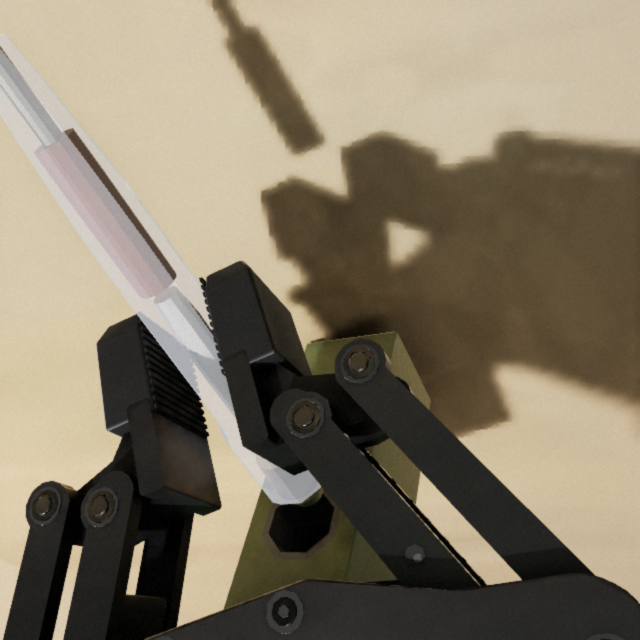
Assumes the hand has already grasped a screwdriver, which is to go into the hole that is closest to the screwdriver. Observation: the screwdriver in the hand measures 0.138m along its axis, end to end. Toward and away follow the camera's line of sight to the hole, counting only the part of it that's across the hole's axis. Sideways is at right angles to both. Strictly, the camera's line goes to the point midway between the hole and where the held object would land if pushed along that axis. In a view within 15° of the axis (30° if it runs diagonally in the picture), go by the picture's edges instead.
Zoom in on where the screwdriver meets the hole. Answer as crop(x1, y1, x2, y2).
crop(150, 350, 410, 610)
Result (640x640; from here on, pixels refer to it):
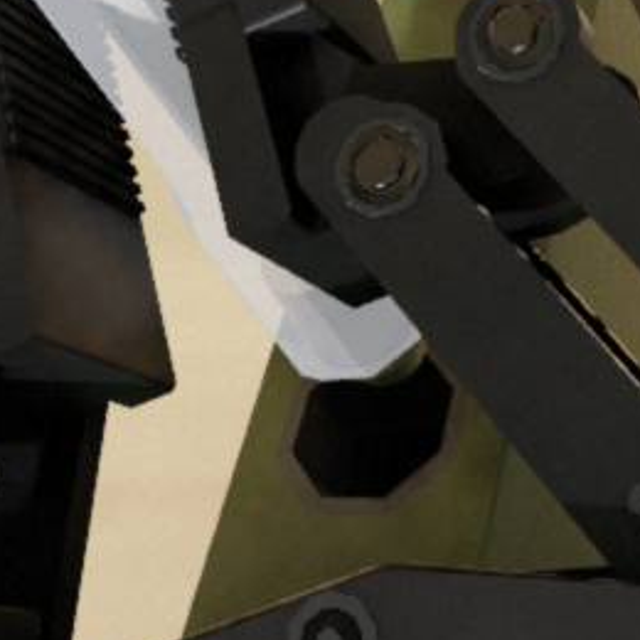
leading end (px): [395, 358]
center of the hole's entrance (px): [372, 420]
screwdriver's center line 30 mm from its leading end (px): [208, 99]
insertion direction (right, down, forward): [0.40, 0.69, 0.60]
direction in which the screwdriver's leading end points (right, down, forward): [0.44, 0.74, 0.51]
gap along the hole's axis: 7.6 mm
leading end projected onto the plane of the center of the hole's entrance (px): [433, 408]
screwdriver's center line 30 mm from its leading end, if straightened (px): [218, 126]
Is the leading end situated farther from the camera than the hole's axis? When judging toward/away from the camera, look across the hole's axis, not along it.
no
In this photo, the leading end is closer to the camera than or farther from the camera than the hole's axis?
closer
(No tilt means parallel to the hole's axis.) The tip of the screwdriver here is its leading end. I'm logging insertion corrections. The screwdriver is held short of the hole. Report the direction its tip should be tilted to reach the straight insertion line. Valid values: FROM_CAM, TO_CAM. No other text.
FROM_CAM
